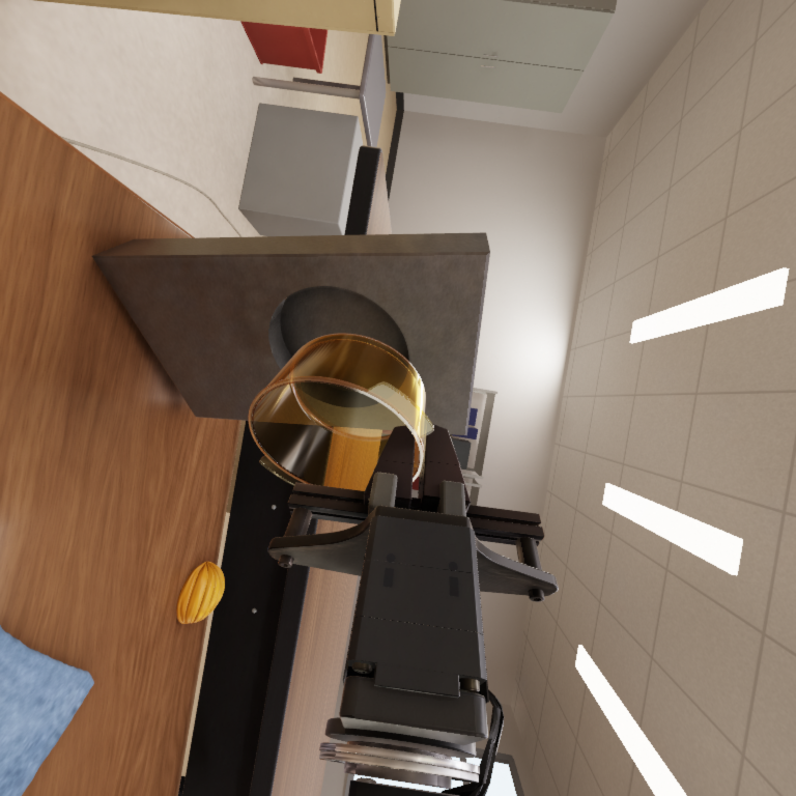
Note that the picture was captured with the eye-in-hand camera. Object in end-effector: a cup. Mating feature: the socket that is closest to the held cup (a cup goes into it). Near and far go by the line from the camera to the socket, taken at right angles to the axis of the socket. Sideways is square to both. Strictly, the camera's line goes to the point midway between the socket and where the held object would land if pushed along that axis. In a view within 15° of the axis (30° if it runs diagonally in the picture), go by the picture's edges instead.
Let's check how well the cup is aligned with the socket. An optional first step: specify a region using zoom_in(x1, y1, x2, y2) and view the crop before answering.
zoom_in(130, 210, 490, 570)
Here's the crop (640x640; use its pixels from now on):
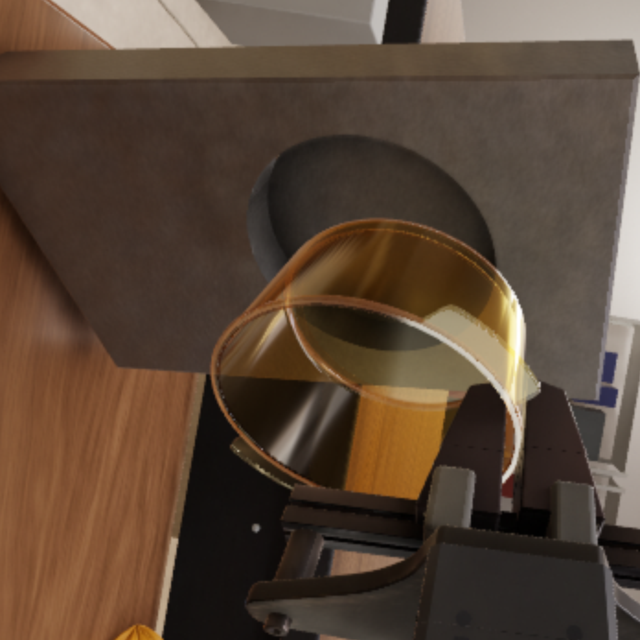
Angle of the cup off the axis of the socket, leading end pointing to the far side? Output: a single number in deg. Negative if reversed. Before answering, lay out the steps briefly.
If it were straight, the cup would be seen about 43° from end-on
It's seen about 45° from end-on
Its back end leans 45 - 43 = 2° to the far side, so its leading end points to the near side
Final answer: -2
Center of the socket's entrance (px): [370, 258]
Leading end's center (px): [404, 324]
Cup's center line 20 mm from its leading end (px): [386, 369]
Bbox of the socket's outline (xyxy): [247, 134, 495, 351]
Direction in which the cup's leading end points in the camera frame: [0.17, -0.66, 0.73]
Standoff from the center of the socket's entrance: 23.6 mm
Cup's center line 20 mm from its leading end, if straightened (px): [388, 368]
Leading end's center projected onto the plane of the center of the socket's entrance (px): [420, 280]
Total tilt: 2 degrees
